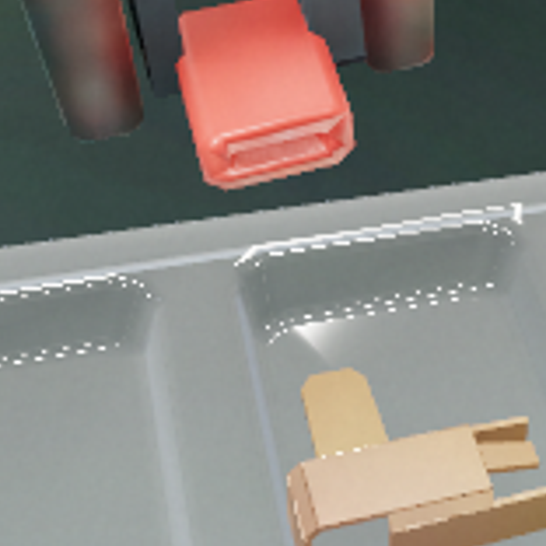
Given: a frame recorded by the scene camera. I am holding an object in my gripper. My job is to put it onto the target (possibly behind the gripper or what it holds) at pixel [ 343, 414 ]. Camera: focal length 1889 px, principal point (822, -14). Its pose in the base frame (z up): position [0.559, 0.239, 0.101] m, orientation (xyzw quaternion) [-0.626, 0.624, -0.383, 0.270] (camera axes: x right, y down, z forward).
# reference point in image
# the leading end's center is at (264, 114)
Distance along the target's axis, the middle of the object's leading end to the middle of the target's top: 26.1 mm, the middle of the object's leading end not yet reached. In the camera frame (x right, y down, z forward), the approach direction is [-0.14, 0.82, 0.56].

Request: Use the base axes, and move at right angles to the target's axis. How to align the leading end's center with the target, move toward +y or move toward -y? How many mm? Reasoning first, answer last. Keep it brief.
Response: Move to the right ≈ 4.4 mm, along [0.16, -0.99, 0.00]
Move further from the camera ≈ 0.9 mm, along [0.99, 0.16, 0.00]
y: 4.4 × -0.99 + 0.9 × 0.16 = -4.2 mm
Final answer: -y, 4.2 mm
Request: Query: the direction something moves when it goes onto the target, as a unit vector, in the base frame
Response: [0.00, 0.00, -1.00]
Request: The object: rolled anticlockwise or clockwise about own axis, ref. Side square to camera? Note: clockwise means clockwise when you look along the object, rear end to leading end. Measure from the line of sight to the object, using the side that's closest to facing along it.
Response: anticlockwise
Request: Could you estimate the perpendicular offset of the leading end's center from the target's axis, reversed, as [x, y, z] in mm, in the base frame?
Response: [1.6, -4.2, 0.0]
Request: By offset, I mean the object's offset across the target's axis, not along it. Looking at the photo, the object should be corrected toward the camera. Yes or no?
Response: No
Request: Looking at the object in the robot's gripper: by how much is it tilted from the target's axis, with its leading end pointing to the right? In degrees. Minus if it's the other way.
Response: 6
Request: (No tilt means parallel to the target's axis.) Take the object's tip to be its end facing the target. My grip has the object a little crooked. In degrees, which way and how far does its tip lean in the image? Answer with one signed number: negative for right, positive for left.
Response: -6°
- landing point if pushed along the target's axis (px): (273, 429)
